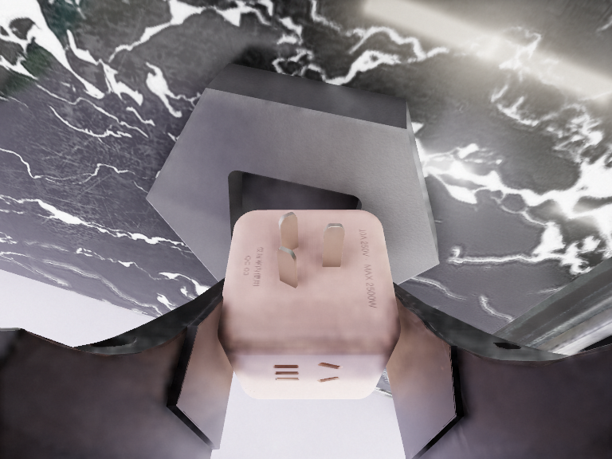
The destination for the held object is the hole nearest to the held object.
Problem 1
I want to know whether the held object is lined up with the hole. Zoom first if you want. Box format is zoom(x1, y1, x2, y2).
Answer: zoom(140, 50, 460, 370)
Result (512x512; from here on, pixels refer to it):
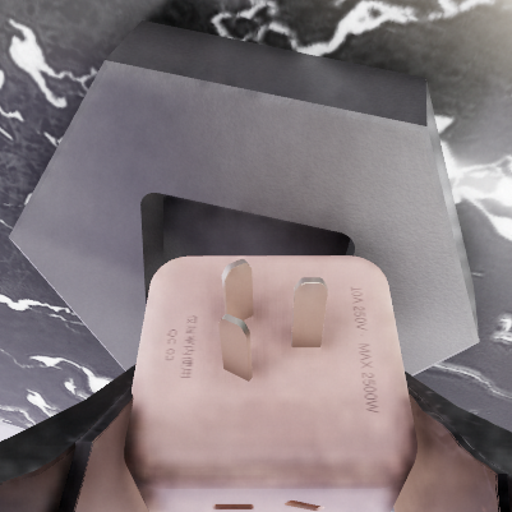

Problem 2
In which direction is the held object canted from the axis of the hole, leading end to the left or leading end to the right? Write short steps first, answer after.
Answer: Leading end at [269, 318]
50 mm back along its center line: [269, 494]
If it were straight, that would be at [227, 482]
The difference has a component of 44.2 px to the right
At about 4.44 px/mm, that's 44.2 / 4.44 = 10.0 mm
Its rear end leans asin(10.0 / 50) = 12° that way, so its leading end points to the left
Answer: left

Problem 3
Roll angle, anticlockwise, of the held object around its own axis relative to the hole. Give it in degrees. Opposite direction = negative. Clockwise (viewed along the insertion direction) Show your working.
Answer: Across its leading end, its midline runs from [183, 318] to [355, 317]
Matched to the hole, that would run from [182, 311] to [353, 323]
So it's rolled about 7° anticlockwise
Answer: 7

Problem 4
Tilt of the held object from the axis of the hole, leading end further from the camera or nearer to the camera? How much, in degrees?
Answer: nearer, 3 deg

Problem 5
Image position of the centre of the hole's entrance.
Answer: [238, 290]

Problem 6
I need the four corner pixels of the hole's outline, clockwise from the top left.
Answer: [139, 188], [359, 236], [316, 369], [147, 330]

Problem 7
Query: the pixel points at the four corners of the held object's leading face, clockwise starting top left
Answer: [170, 251], [368, 251], [345, 368], [193, 369]

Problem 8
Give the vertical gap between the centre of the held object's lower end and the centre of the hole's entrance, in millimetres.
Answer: 8.6 mm

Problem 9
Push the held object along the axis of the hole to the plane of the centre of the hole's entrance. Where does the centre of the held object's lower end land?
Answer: [274, 296]

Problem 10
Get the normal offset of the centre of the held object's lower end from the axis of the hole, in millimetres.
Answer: 10.8 mm
